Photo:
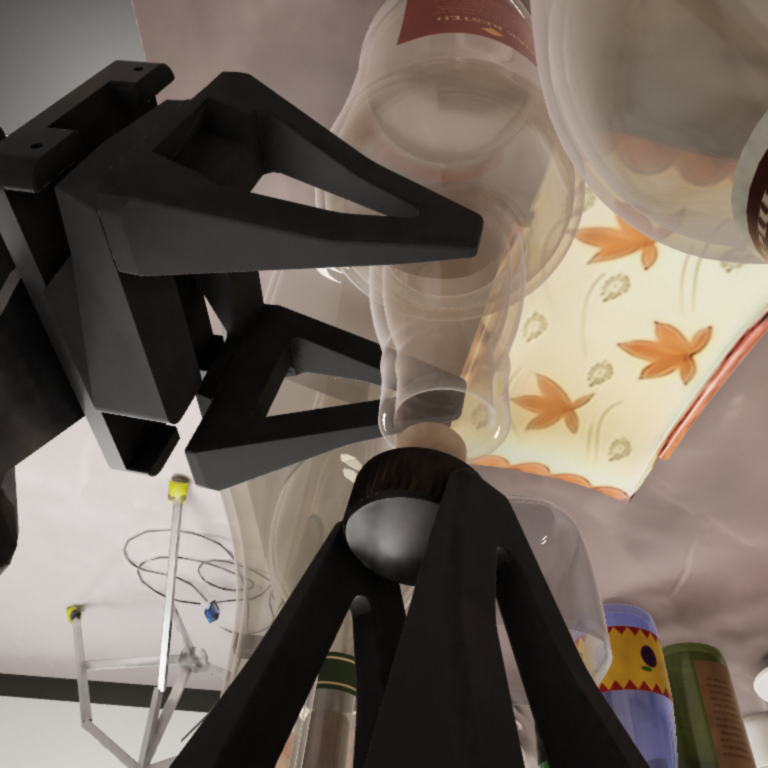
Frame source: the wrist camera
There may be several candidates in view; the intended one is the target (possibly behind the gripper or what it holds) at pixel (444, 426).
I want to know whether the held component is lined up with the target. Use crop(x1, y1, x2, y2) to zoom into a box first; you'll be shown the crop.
crop(240, 340, 540, 640)
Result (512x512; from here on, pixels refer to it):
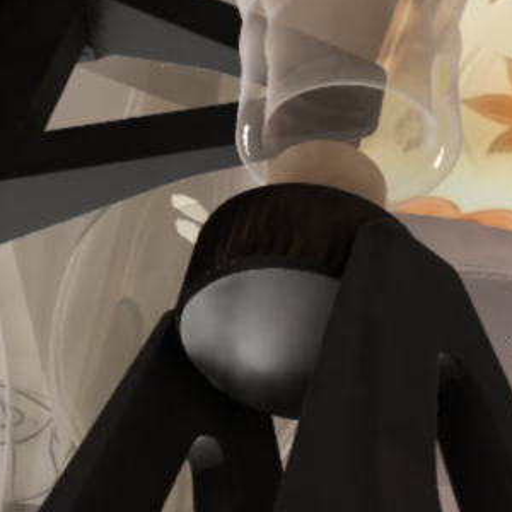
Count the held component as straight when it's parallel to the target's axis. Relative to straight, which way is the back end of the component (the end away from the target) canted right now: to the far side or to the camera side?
Camera side
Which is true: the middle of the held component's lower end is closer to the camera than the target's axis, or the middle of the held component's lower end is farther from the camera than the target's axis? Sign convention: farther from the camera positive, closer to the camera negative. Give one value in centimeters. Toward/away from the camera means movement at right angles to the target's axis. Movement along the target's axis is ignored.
-0.03
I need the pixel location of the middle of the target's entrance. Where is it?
(348, 147)
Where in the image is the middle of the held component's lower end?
(328, 180)
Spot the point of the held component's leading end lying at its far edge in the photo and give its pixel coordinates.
(326, 222)
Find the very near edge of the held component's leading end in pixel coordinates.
(329, 136)
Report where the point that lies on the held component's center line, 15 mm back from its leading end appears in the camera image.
(311, 266)
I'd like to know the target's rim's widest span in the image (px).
174
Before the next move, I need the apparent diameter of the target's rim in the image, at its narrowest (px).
116
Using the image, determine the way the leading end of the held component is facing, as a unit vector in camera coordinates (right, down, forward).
[0.19, -0.61, 0.77]
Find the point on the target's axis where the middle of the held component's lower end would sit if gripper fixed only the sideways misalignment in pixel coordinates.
(347, 182)
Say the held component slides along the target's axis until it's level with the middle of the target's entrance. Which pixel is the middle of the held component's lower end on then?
(329, 145)
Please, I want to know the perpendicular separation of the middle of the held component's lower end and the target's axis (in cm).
0.25
